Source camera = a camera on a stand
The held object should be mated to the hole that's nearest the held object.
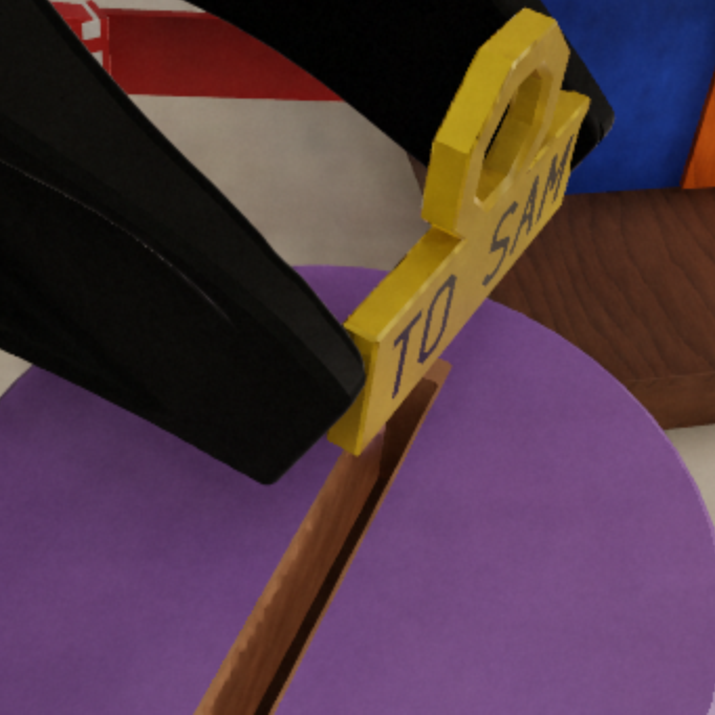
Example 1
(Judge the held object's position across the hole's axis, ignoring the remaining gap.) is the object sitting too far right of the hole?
yes

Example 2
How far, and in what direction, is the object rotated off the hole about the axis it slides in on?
8 degrees clockwise

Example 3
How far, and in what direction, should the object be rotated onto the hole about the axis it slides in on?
8 degrees counterclockwise

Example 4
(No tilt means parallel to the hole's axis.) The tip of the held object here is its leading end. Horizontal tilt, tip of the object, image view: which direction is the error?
Left

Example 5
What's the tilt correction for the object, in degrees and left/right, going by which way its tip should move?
2° right

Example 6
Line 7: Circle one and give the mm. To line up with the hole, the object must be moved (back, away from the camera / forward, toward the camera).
Forward, toward the camera, 17.4 mm

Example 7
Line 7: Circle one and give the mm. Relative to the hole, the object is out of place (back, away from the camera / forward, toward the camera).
Back, away from the camera, 17.4 mm
